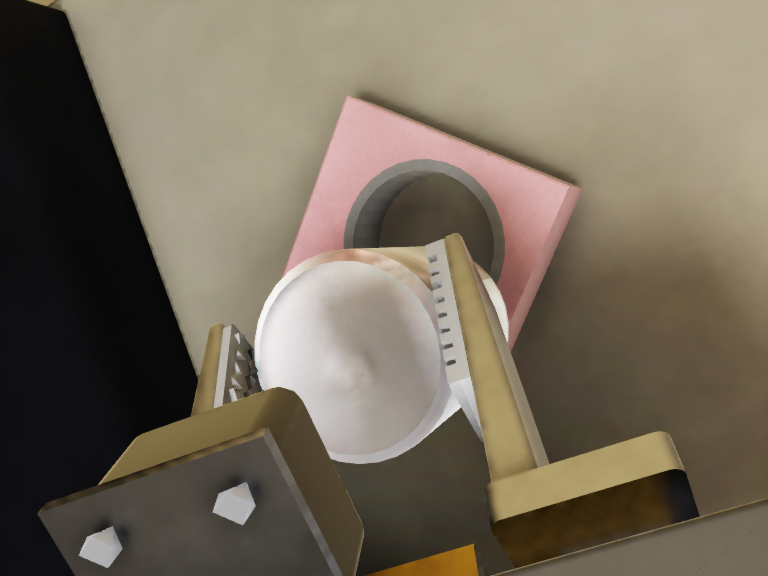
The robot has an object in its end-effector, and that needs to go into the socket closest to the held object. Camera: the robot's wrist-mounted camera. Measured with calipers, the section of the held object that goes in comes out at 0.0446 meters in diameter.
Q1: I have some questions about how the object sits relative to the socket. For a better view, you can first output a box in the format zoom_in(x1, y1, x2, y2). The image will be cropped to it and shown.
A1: zoom_in(180, 70, 640, 530)
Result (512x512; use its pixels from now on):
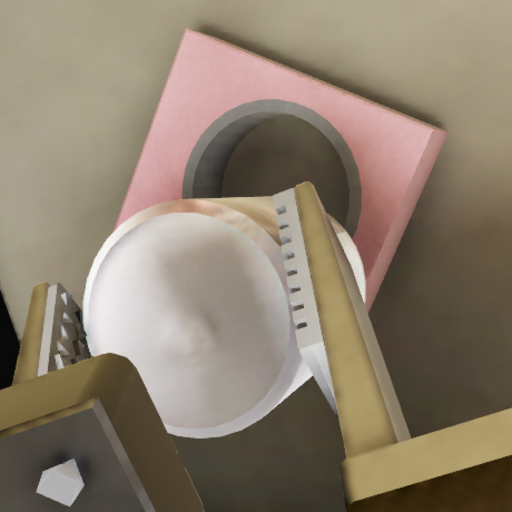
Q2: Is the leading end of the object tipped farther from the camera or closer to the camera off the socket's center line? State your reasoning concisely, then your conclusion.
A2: Leading end at (277, 285)
50 mm back along its center line: (204, 313)
If it were straight, that would be at (186, 316)
The difference has a component of 18.1 px closer to the camera
At about 4.52 px/mm, that's 18.1 / 4.52 = 4.0 mm
Its back end leans asin(4.0 / 50) = 5° that way, so its leading end points farther from the camera
Answer: farther
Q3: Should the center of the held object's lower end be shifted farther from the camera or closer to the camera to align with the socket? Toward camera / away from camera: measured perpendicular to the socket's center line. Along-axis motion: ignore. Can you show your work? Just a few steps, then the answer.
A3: Leading end at (277, 285), socket at (267, 196)
Gap along the axis ≈ 24.0 mm
Pushed straight in, it lands at (309, 275)
Its miss has a component of 25.9 px closer to the camera
Scale that way ≈ 3.43 px/mm
Offset = 25.9 / 3.43 = 7.6 mm
Answer: farther
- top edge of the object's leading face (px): (260, 197)
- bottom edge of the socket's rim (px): (284, 279)
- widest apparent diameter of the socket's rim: 169 px
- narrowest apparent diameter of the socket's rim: 156 px
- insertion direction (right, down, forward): [0.41, -0.08, 0.91]
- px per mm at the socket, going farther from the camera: 3.4
